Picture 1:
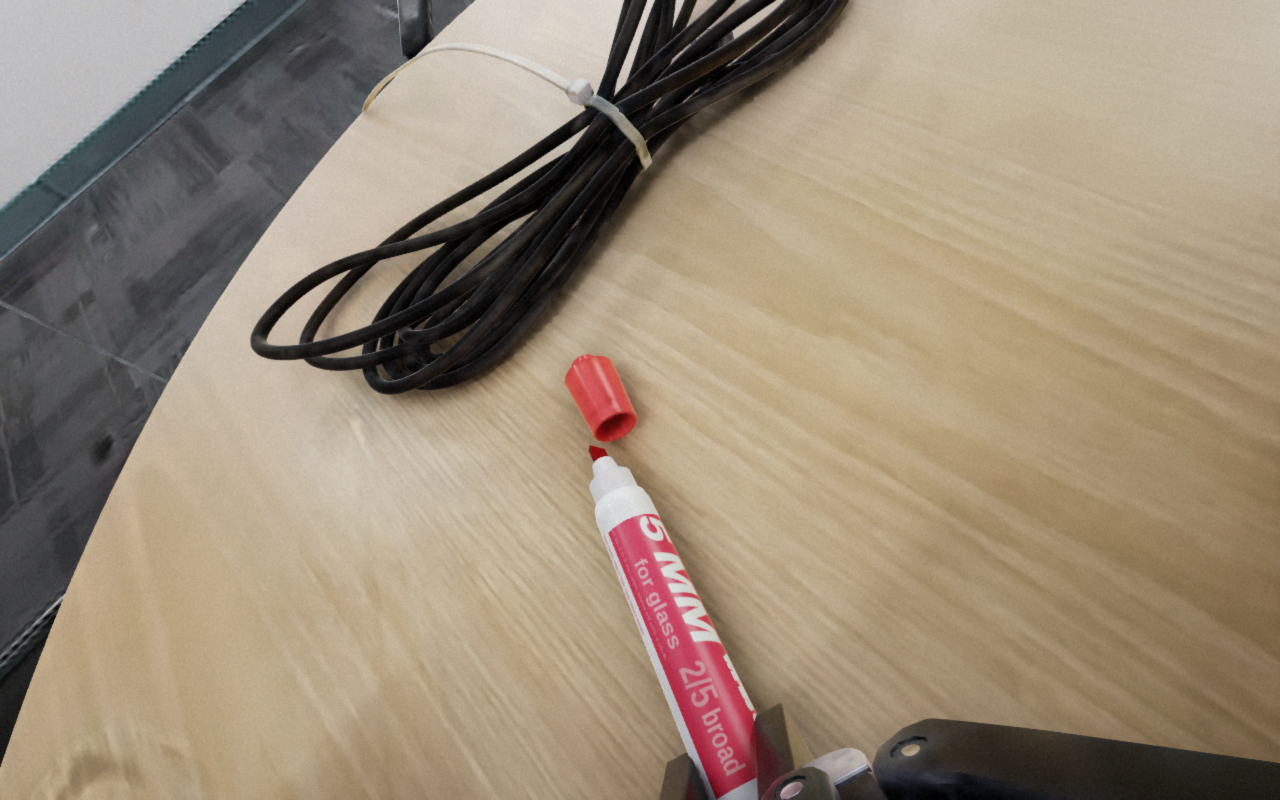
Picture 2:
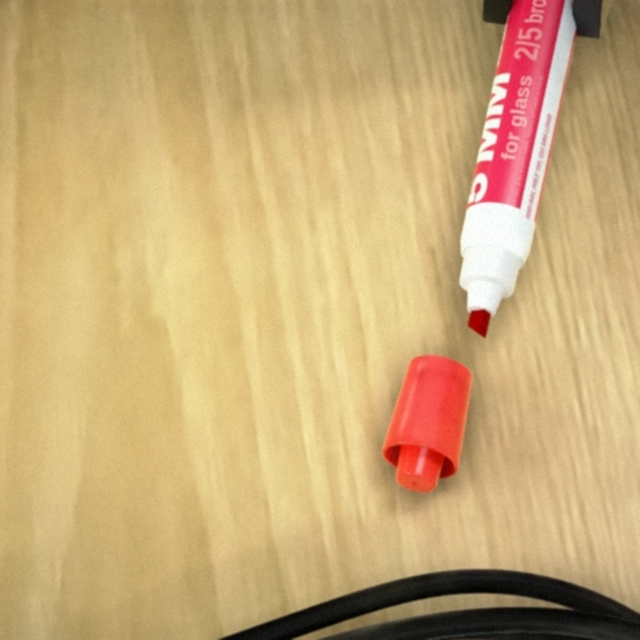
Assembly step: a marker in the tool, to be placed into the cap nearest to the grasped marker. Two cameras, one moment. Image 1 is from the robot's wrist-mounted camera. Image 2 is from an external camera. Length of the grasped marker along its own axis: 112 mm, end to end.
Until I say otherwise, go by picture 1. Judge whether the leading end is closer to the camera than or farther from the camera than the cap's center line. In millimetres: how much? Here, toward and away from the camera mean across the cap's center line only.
Closer, 5.8 mm

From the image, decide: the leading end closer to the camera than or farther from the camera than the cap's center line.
Closer

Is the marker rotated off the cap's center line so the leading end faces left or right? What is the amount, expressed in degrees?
Right, 1 deg

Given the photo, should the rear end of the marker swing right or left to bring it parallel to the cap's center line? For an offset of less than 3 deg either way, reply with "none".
none

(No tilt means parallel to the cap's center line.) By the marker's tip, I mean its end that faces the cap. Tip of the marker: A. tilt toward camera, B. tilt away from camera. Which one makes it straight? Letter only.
A

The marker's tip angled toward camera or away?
away

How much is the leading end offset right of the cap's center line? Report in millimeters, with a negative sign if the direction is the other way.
-9.0

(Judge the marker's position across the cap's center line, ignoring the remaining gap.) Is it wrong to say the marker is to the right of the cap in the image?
Yes
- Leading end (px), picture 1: (592, 447)
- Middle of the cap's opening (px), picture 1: (615, 427)
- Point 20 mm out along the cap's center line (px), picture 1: (640, 478)
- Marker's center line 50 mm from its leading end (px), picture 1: (658, 596)
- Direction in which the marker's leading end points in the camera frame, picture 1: [-0.38, -0.71, 0.59]
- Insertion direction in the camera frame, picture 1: [-0.40, -0.74, 0.55]
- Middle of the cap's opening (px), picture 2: (440, 370)
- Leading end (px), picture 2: (478, 337)
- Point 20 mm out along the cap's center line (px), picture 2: (457, 295)
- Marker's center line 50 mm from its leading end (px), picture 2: (518, 148)
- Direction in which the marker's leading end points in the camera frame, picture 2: [-0.22, 0.90, -0.37]
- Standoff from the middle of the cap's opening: 6.4 mm
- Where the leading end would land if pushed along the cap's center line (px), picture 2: (472, 362)
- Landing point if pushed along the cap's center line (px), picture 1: (585, 430)

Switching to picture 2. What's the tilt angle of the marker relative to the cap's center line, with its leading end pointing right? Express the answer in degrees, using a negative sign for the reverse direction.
0

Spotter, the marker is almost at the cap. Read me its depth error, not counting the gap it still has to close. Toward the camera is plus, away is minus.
+8.3 mm

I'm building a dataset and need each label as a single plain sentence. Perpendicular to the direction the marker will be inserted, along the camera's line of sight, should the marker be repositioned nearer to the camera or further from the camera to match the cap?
It should be repositioned further from the camera.
